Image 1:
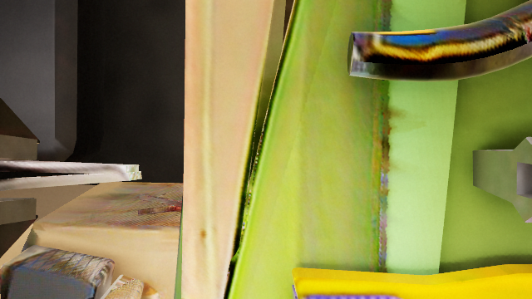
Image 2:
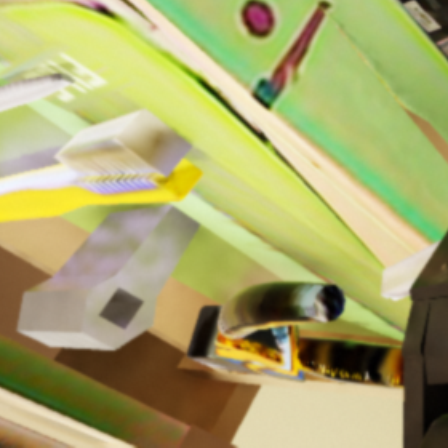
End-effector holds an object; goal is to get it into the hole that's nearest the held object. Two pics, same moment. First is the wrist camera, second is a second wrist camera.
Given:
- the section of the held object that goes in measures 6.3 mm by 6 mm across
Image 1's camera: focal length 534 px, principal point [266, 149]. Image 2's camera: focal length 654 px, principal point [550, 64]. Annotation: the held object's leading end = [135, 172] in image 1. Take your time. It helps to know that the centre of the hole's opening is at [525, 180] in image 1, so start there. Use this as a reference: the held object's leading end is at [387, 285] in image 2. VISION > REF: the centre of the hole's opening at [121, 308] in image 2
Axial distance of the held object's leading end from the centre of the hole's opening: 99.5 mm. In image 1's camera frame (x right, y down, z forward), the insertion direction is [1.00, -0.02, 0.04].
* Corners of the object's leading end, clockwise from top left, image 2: [383, 269], [395, 277], [392, 302], [380, 294]
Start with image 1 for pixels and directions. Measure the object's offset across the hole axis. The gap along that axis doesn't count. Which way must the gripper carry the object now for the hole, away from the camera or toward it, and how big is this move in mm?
Toward the camera, 6 mm.
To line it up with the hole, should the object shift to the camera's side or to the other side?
the camera's side
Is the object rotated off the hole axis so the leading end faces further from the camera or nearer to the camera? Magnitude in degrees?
Nearer, 20 degrees
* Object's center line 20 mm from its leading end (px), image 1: [70, 174]
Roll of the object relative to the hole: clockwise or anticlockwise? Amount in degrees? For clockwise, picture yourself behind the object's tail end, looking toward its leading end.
Anticlockwise, 3 degrees
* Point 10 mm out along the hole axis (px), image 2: [139, 308]
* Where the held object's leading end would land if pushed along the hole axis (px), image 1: [512, 163]
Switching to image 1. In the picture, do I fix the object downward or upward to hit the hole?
Fix it downward in the picture.
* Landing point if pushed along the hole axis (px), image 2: [147, 293]
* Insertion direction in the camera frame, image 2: [-0.84, 0.20, 0.51]
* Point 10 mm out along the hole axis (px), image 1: [486, 181]
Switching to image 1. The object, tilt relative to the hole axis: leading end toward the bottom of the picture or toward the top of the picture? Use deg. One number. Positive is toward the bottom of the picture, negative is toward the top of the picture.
0
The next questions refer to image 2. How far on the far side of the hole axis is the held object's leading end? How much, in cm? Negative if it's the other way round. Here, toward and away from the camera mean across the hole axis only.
+0.6
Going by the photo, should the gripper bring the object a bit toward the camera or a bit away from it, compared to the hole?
A bit toward the camera, 6 mm.
